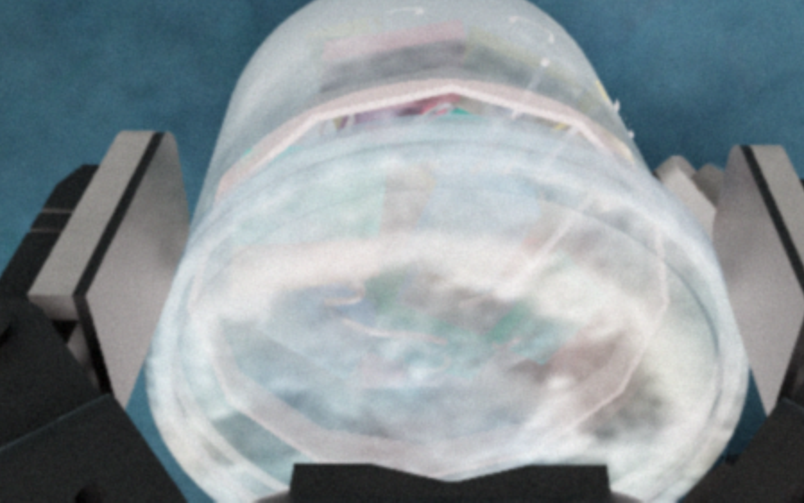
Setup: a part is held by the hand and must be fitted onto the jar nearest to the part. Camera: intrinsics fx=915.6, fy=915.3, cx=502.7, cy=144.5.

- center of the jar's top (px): (436, 306)
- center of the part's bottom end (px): (451, 351)
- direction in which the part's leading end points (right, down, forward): [-0.03, -0.56, 0.83]
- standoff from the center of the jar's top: 14 mm
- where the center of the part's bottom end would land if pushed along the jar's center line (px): (446, 303)
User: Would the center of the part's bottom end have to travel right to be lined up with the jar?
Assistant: no
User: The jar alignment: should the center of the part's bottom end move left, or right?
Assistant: left
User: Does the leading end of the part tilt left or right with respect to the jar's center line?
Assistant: right
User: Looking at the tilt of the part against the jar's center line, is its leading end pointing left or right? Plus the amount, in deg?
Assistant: right, 6 degrees
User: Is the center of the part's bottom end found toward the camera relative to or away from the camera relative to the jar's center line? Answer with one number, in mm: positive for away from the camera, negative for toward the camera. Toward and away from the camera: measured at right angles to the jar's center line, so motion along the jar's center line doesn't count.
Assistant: 0
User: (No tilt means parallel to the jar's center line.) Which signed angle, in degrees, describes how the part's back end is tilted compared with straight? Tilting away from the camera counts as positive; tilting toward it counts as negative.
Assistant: +6°
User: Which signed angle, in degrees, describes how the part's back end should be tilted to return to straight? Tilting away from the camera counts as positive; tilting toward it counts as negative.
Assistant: -6°
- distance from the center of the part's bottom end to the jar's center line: 2 mm
